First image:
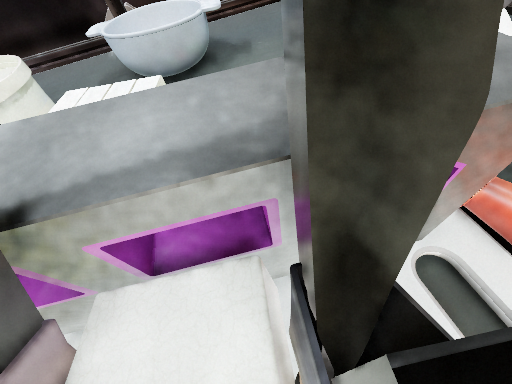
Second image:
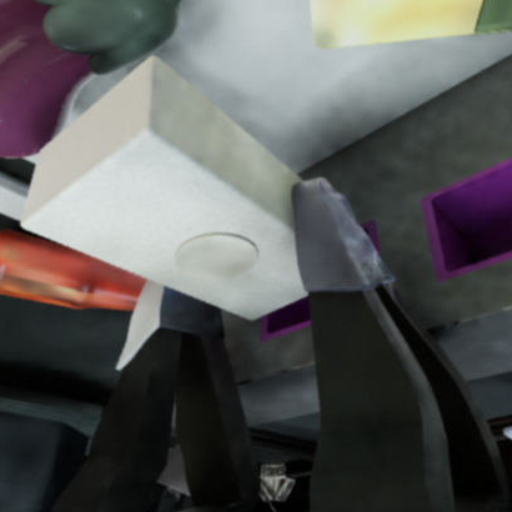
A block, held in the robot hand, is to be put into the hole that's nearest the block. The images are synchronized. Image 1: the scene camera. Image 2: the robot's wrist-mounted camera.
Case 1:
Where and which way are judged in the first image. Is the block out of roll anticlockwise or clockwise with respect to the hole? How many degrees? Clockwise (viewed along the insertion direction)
6° anticlockwise

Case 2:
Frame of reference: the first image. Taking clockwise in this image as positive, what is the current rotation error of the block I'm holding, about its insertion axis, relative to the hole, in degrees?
-6°

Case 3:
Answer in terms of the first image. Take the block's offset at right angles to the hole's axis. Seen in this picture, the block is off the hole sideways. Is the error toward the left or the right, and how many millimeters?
Toward the left, 1.5 mm

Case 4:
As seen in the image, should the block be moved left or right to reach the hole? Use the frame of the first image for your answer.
Right

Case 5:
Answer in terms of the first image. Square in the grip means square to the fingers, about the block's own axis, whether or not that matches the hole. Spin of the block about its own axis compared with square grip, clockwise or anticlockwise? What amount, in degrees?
6° anticlockwise

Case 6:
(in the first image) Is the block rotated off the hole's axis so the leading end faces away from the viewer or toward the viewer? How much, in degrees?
4° away

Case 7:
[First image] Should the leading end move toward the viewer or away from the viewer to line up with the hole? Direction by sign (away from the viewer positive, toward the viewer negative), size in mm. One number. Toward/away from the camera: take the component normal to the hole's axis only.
+0.4

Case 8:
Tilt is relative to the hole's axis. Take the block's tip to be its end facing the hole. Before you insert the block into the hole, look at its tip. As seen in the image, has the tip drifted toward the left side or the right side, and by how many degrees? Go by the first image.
The right side, 6 degrees

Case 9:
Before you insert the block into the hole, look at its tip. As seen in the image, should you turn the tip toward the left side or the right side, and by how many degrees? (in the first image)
The left side, 6 degrees
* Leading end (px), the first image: [196, 288]
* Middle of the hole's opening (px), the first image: [200, 246]
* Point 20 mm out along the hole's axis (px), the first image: [204, 325]
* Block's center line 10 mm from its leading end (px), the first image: [193, 334]
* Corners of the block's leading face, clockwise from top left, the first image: [94, 291], [258, 251], [277, 286], [152, 314]
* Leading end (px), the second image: [296, 267]
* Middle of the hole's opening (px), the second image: [316, 281]
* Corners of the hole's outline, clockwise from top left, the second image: [270, 269], [367, 226], [375, 297], [266, 334]
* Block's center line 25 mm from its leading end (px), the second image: [243, 235]
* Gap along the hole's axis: 11.6 mm
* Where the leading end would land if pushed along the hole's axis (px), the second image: [319, 282]
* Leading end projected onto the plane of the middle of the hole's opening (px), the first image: [194, 246]

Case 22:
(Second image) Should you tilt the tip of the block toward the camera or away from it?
toward

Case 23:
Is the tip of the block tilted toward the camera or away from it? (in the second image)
away
